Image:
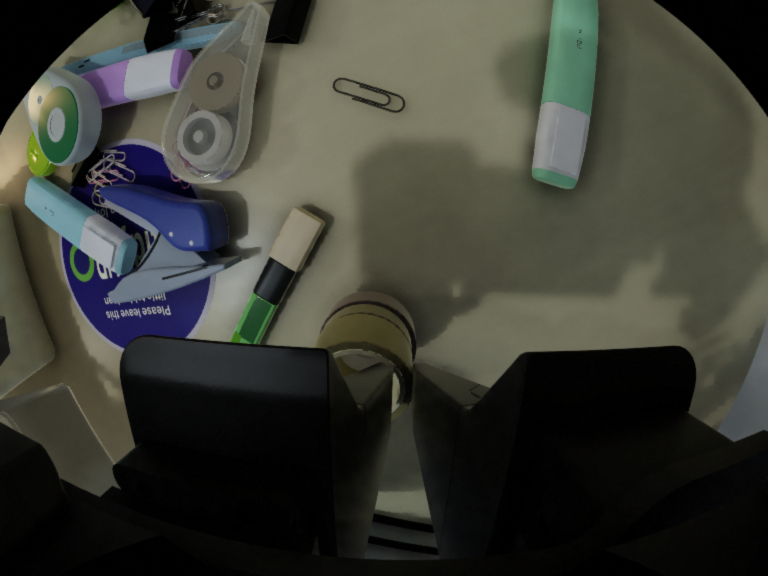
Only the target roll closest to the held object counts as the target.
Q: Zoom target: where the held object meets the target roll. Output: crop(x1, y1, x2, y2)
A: crop(240, 210, 470, 440)
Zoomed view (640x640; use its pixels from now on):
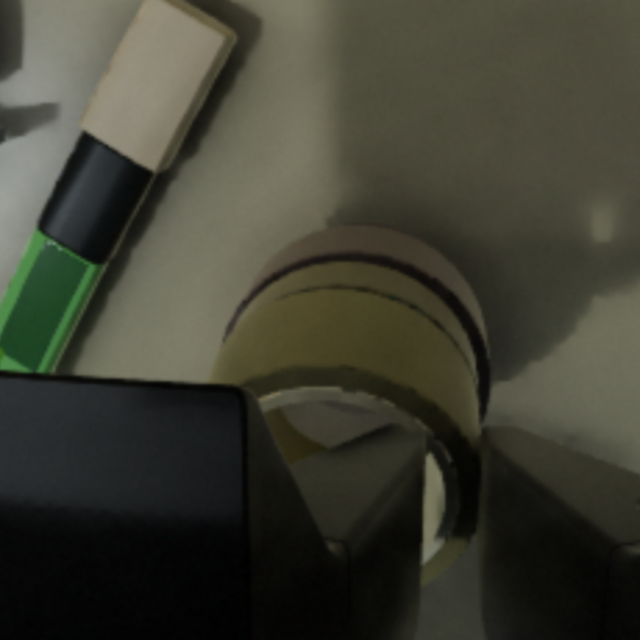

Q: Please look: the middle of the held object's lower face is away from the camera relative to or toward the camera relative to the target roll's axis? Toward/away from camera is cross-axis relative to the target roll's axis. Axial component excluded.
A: toward

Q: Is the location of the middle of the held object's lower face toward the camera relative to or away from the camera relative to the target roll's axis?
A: toward

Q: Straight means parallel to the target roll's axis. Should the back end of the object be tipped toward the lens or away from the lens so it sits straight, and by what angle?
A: Toward the lens, 7°

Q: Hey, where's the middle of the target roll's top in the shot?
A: [343, 415]

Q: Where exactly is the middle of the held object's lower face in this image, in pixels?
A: [341, 409]

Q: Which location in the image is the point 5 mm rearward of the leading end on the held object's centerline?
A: [337, 432]

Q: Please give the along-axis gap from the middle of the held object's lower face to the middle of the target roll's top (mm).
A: 14.5

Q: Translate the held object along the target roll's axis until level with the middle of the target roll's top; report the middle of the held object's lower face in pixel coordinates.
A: [350, 362]
